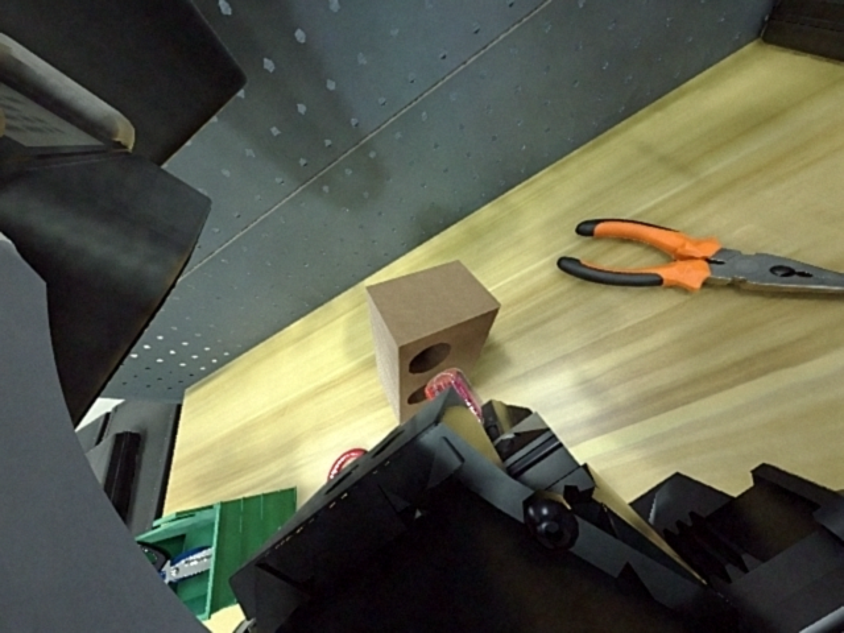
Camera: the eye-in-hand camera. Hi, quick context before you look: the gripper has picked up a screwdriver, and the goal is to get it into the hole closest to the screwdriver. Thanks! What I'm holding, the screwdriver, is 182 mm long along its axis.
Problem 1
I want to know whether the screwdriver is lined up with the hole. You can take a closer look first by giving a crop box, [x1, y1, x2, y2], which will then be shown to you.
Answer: [350, 300, 490, 440]
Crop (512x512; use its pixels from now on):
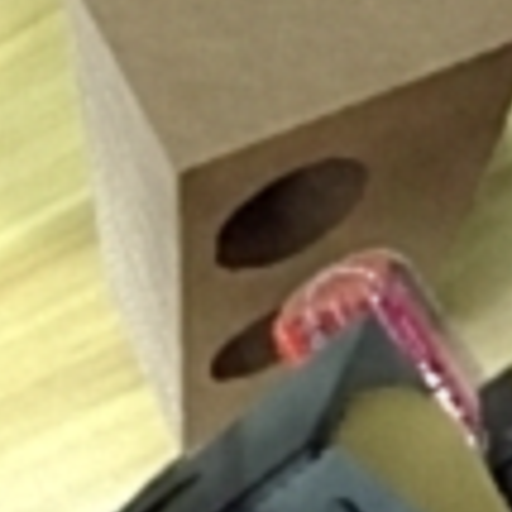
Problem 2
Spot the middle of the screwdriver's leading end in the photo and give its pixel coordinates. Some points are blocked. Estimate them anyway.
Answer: (334, 288)
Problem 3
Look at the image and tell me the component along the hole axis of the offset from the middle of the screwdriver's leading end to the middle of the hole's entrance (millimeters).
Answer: 12
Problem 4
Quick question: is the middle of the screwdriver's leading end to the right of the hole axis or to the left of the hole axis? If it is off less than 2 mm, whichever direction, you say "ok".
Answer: ok
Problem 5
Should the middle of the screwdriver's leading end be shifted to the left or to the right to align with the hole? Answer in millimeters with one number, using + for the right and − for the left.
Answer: 0
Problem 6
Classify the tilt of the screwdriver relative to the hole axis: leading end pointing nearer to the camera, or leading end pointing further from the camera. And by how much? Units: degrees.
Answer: 0.3° further
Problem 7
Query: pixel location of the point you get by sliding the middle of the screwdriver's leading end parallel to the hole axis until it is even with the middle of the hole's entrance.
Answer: (293, 221)
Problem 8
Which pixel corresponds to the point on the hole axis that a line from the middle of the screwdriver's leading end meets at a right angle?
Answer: (335, 282)
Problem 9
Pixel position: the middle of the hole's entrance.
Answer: (293, 215)
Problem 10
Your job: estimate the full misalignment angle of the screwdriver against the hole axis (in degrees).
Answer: 0.4
